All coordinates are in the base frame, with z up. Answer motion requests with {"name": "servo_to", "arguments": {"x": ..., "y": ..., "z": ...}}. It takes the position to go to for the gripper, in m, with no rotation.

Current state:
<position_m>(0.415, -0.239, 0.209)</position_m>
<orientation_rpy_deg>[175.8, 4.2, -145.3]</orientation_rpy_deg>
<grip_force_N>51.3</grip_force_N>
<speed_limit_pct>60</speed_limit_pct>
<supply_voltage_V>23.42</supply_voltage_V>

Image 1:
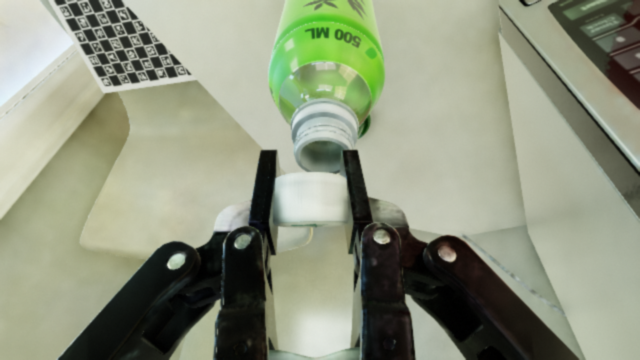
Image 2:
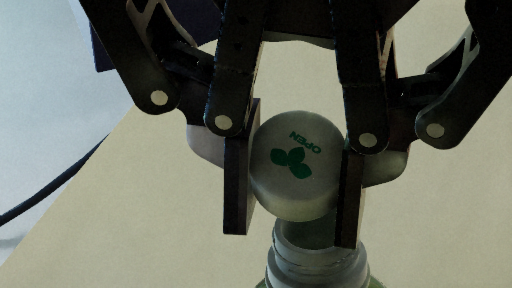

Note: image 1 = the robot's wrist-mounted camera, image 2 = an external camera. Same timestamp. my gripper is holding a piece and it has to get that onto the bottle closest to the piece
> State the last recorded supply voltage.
23.42 V

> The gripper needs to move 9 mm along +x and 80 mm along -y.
{"name": "servo_to", "arguments": {"x": 0.424, "y": -0.319, "z": 0.209}}
